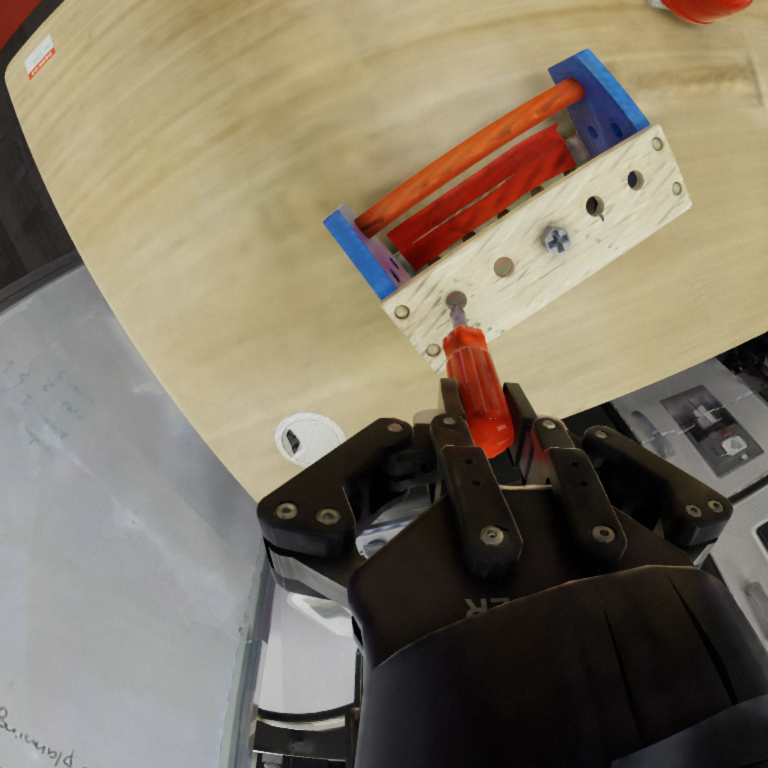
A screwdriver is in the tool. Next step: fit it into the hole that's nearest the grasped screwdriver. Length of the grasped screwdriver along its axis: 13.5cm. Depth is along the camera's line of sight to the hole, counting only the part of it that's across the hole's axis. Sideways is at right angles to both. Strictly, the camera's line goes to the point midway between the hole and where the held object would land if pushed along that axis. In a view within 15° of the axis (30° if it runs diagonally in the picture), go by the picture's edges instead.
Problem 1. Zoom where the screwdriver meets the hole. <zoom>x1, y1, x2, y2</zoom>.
<zoom>390, 260, 490, 360</zoom>
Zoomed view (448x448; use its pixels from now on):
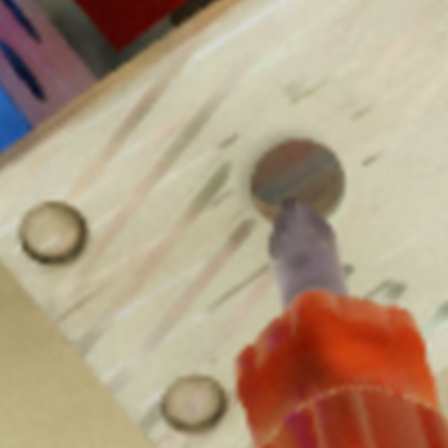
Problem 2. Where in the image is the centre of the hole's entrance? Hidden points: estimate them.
(298, 185)
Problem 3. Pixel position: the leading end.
(293, 211)
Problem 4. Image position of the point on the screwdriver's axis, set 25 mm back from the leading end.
(310, 279)
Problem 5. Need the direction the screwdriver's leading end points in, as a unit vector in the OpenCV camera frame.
[0.07, -0.55, 0.83]
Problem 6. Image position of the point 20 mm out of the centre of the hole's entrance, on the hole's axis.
(321, 232)
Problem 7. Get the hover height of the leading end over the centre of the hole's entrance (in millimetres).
5.2
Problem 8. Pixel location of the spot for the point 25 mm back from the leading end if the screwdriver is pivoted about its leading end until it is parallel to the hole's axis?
(322, 275)
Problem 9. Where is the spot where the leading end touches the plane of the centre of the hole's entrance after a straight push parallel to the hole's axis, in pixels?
(288, 199)
